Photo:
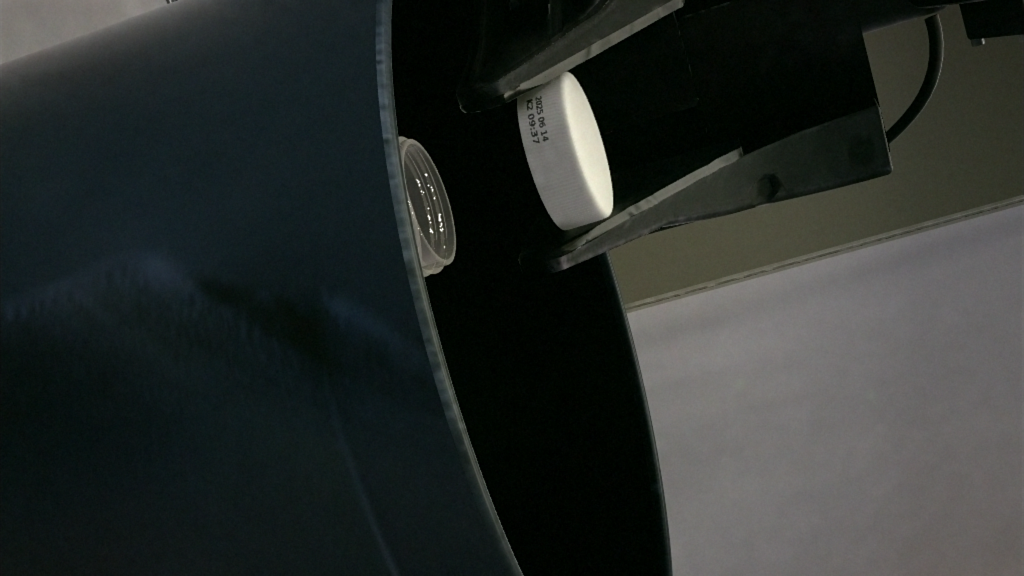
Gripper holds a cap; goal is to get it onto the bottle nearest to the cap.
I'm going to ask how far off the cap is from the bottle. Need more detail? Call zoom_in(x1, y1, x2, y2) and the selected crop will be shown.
zoom_in(360, 50, 640, 330)
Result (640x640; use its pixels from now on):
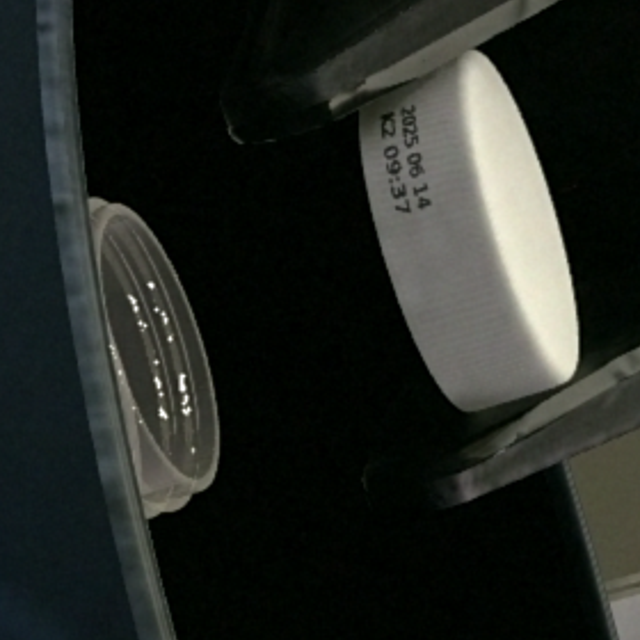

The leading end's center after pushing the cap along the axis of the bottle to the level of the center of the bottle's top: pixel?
(166, 326)

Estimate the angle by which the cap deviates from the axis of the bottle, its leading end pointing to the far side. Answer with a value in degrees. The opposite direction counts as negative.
2

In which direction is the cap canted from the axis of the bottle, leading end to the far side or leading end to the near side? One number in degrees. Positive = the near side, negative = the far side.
-2

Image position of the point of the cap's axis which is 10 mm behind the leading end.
(504, 220)

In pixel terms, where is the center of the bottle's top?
(160, 346)

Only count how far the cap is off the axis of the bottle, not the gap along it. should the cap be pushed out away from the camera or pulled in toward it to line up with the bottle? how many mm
pulled in toward the camera, 4.5 mm

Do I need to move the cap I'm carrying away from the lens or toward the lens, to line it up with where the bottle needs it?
I need to move it toward the lens.

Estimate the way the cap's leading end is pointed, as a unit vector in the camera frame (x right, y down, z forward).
[-0.93, 0.25, 0.28]

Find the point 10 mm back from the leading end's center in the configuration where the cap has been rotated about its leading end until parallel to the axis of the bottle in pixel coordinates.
(504, 219)

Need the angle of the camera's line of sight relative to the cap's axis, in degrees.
77°

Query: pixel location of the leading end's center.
(422, 245)
